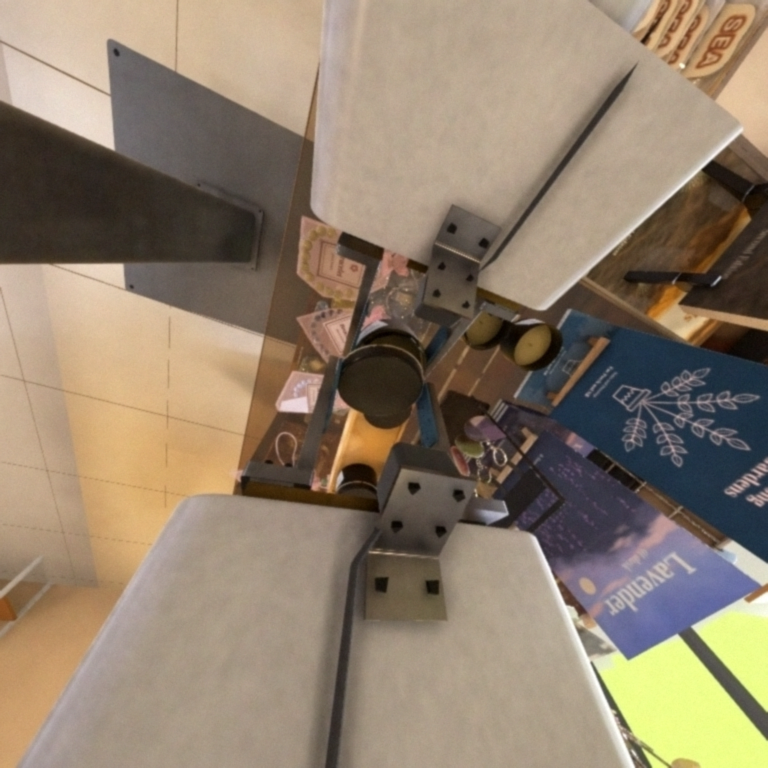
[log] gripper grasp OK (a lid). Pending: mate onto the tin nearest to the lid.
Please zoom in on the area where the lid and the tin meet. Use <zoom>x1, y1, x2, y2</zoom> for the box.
<zoom>280, 270, 450, 440</zoom>
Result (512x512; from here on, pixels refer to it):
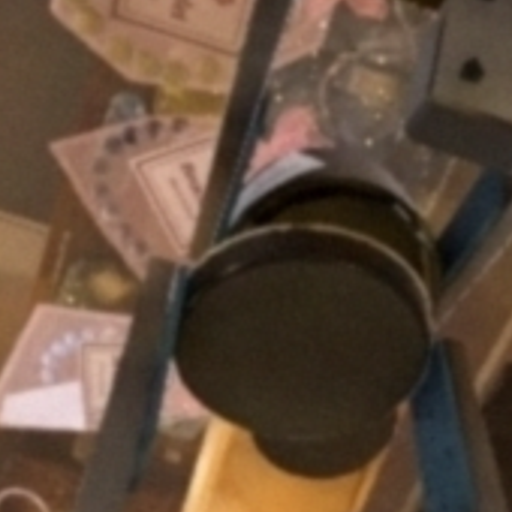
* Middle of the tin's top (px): (333, 295)
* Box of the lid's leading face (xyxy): [172, 223, 430, 415]
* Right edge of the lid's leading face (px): (431, 317)
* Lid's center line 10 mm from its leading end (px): (301, 358)
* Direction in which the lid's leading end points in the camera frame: [-0.01, -0.69, 0.72]
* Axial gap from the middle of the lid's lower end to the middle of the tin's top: 15.6 mm
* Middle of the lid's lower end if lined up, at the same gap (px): (339, 318)
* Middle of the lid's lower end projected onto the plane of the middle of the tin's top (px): (298, 306)

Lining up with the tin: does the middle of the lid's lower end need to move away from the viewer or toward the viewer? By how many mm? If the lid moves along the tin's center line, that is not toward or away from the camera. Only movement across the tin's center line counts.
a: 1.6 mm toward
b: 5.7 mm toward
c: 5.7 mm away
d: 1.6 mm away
a

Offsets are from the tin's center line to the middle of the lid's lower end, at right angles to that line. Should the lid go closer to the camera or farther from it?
Closer

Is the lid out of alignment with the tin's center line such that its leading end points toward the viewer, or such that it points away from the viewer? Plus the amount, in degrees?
16 degrees toward

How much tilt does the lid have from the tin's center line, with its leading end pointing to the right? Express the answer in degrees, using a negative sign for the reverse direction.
6
